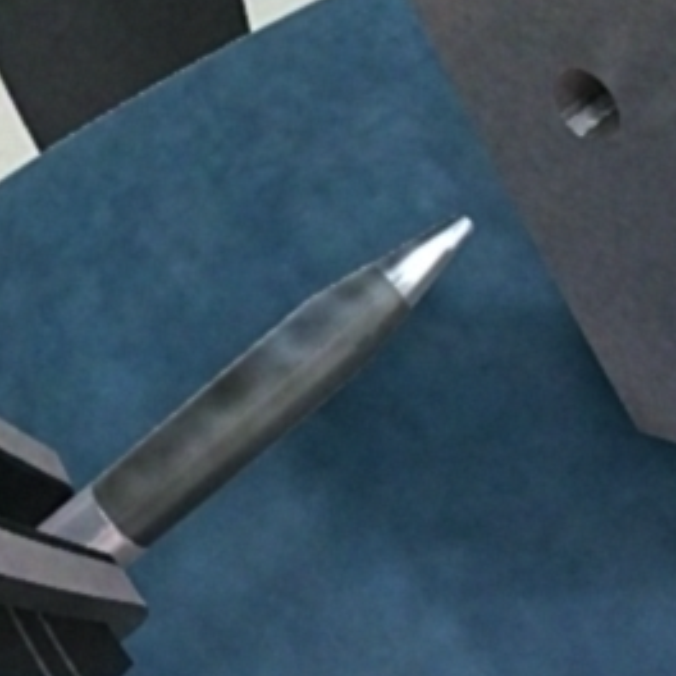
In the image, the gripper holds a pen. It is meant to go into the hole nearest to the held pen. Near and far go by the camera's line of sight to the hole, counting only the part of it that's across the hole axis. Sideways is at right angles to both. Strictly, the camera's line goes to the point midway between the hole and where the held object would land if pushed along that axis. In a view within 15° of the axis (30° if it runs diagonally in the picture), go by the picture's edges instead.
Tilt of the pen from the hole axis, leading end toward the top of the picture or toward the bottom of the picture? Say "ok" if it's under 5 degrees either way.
ok

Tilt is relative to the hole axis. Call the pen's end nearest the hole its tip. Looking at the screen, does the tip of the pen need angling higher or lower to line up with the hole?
Lower

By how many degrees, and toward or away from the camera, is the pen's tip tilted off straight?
6 degrees, toward the camera.

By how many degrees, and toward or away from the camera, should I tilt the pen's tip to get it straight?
6 degrees, away from the camera.

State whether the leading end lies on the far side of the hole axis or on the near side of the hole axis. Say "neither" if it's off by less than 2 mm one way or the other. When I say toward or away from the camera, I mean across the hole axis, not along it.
far side

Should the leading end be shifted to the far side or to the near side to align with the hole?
near side

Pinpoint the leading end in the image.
(465, 222)

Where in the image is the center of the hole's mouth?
(585, 105)

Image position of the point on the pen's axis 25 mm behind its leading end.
(307, 357)

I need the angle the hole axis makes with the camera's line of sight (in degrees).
51

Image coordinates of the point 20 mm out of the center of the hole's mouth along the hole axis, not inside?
(473, 193)

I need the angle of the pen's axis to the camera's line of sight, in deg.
71

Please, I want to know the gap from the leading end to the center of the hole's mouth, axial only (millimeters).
18.8

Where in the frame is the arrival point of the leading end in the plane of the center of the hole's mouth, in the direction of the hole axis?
(563, 143)
